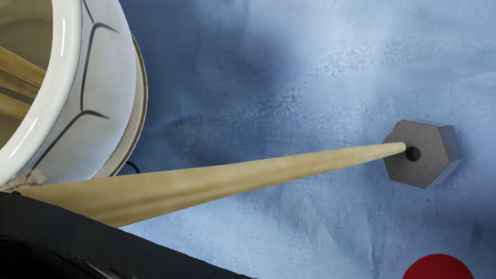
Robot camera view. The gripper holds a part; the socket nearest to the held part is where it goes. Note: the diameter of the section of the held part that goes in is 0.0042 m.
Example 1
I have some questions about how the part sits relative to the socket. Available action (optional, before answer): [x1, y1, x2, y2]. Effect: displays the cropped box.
[350, 80, 450, 180]
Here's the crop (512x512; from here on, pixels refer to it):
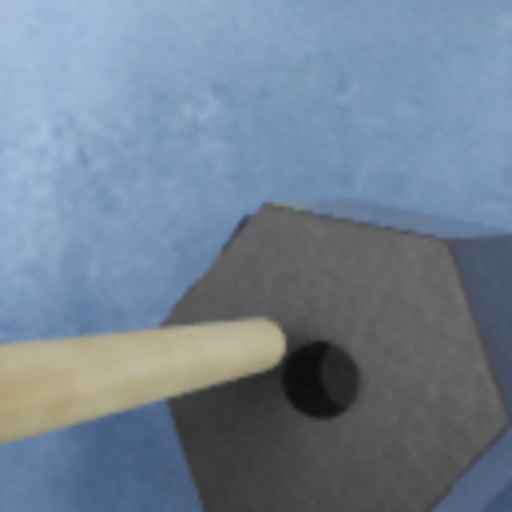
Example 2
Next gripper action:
Move the part 3.7 mm toward the bottom of the picture and 3.4 mm further from the camera. Then guide it straight in.
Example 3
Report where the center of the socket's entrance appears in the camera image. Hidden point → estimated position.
(320, 380)
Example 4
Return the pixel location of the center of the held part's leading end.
(265, 343)
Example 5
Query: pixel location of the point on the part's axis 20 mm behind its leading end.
(180, 359)
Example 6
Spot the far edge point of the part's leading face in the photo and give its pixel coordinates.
(240, 348)
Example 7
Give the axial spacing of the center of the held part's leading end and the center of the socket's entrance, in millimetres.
21.4
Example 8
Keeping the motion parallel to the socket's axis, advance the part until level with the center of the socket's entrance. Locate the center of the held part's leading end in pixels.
(351, 329)
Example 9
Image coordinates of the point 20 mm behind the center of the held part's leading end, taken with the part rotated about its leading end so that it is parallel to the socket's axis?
(170, 358)
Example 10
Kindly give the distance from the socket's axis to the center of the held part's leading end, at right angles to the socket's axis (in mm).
5.0
